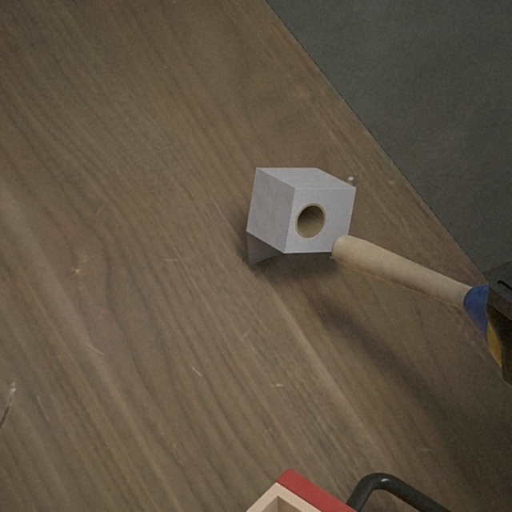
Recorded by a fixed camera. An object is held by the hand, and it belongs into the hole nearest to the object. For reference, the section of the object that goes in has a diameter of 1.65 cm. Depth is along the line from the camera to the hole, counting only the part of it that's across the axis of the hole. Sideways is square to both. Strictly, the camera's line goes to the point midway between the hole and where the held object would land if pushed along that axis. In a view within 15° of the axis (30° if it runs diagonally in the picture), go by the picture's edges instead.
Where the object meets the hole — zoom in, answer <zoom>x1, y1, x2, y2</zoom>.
<zoom>250, 150, 450, 350</zoom>
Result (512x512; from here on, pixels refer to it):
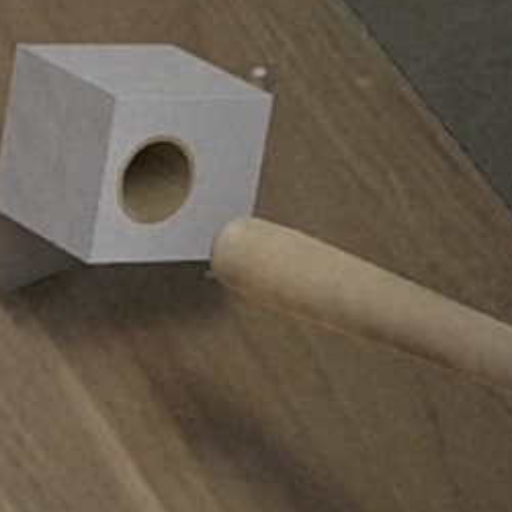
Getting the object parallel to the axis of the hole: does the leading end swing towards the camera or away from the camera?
Away
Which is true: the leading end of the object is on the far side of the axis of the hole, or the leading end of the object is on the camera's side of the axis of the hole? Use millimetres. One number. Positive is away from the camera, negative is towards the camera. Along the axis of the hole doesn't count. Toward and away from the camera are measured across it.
0.0
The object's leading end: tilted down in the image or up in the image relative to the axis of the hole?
Down
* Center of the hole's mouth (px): (155, 179)
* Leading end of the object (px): (230, 247)
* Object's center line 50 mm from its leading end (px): (395, 314)
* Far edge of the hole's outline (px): (183, 195)
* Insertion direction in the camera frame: [-0.52, -0.32, 0.79]
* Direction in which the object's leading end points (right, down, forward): [-0.62, -0.27, 0.74]
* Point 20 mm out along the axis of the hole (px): (208, 208)
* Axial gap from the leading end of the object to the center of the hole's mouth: 32.4 mm
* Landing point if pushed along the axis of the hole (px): (144, 200)
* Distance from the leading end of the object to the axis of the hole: 4.9 mm
